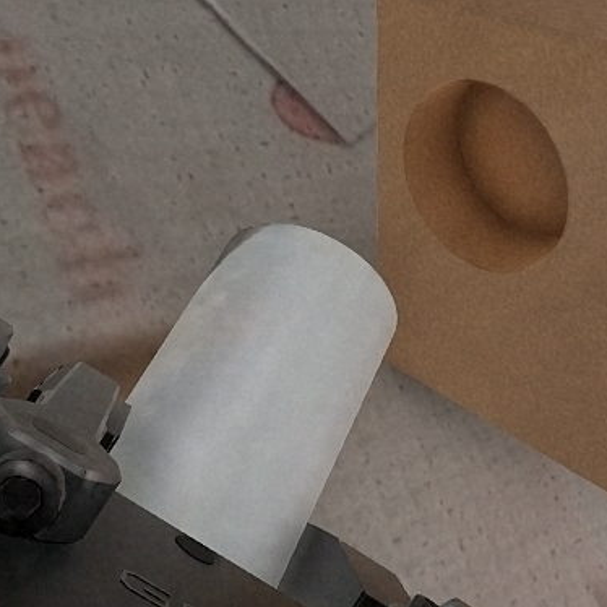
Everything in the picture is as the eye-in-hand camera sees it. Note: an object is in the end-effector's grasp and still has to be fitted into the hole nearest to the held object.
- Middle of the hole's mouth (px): (479, 181)
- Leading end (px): (308, 294)
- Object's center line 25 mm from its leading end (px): (261, 379)
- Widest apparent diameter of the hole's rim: 205 px
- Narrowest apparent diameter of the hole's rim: 151 px
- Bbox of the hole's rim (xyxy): [403, 79, 568, 273]
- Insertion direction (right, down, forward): [0.72, -0.48, 0.50]
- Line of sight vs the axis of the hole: 45°
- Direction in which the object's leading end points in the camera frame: [0.39, -0.75, 0.53]
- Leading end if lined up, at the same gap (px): (361, 251)
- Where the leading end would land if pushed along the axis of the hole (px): (418, 227)
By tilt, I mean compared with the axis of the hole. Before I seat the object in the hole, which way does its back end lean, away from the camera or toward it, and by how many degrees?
Toward the camera, by 8 degrees.
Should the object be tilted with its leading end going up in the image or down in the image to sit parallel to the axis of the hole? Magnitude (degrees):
24° down
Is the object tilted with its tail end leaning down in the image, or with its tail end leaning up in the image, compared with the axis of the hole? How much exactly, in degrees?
24° down
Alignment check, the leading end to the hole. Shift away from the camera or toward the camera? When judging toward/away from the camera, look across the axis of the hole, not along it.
Toward
